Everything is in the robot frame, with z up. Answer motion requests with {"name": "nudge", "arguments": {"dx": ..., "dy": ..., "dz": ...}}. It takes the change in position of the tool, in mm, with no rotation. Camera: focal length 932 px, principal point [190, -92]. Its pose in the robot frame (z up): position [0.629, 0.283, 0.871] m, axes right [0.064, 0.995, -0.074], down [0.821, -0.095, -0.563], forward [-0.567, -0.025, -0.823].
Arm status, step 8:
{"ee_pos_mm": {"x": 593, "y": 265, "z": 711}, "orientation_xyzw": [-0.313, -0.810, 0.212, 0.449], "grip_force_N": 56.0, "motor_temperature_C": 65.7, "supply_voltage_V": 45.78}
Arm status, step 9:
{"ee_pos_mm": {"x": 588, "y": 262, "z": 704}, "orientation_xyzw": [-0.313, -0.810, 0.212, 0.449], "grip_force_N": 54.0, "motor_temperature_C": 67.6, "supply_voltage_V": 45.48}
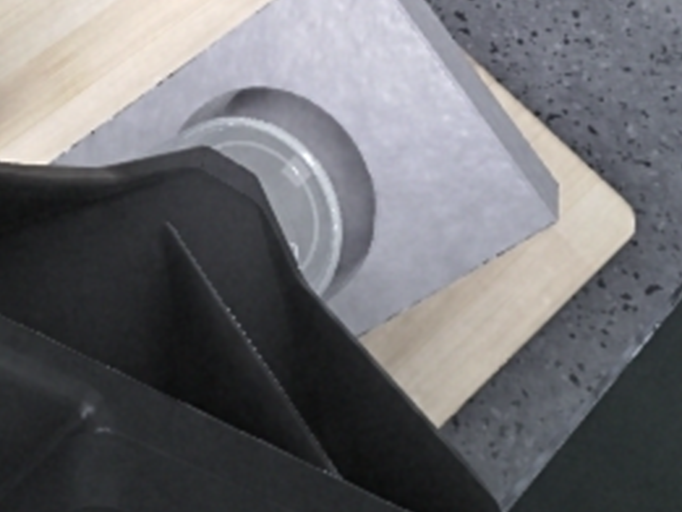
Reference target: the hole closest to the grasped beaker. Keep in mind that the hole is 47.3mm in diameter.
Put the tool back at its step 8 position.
{"name": "nudge", "arguments": {"dx": 5, "dy": 3, "dz": 7}}
